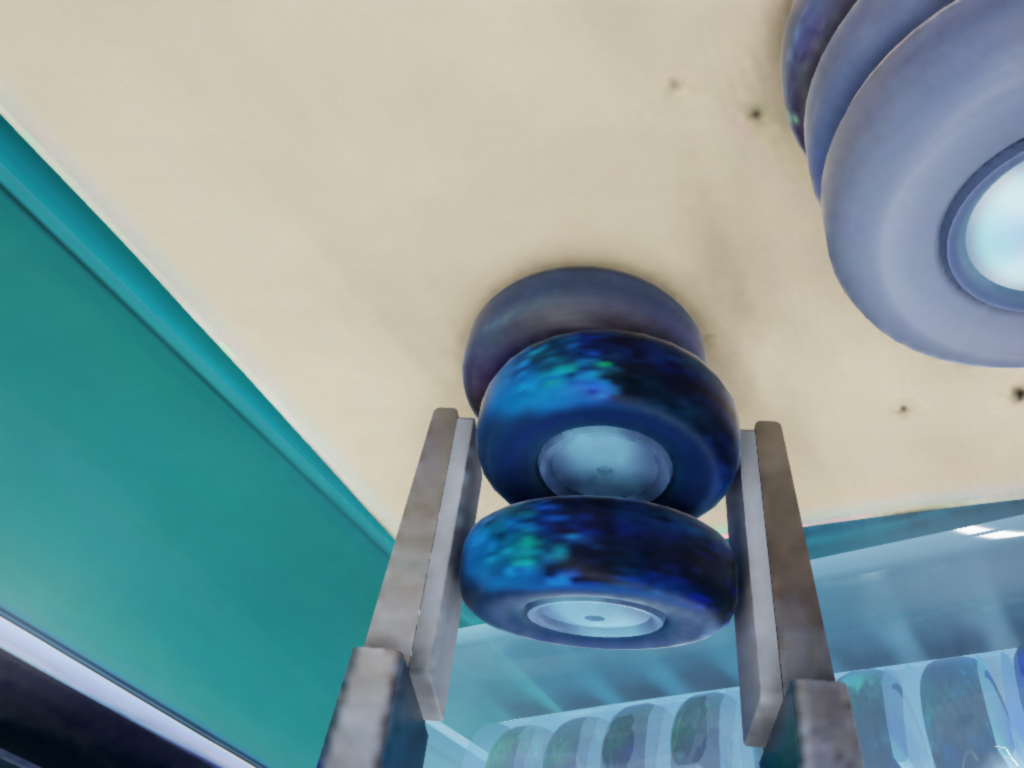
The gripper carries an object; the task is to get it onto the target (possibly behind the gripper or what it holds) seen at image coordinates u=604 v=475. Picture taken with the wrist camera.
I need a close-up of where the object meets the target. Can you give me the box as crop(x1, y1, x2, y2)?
crop(370, 190, 850, 670)
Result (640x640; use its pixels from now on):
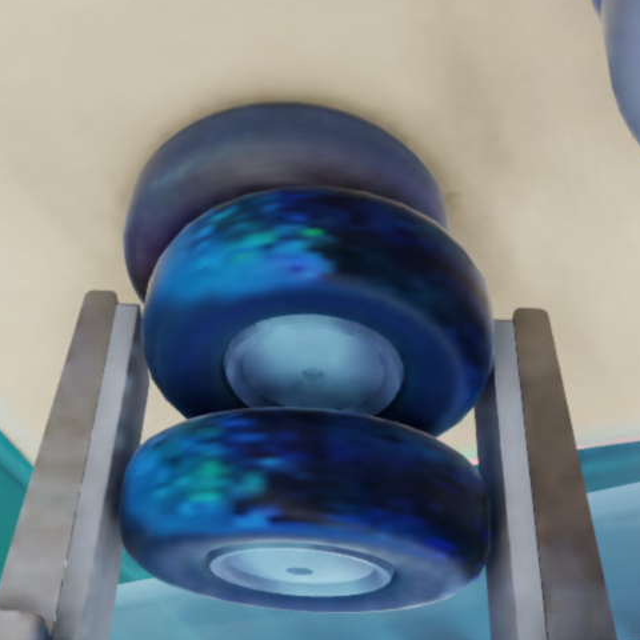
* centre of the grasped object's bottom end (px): (305, 462)
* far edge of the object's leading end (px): (301, 512)
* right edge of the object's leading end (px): (473, 473)
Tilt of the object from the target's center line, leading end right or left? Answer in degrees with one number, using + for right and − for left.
-1
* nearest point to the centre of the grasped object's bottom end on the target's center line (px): (309, 427)
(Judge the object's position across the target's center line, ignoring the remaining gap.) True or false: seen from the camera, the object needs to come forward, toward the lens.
True
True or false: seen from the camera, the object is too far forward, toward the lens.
False
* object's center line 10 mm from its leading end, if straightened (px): (300, 534)
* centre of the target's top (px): (312, 381)
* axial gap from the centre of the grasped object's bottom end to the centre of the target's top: 6.9 mm
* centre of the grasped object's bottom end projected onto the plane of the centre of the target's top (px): (308, 416)
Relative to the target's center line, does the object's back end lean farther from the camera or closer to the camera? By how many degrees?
farther, 14°
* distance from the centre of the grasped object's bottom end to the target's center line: 7.6 mm
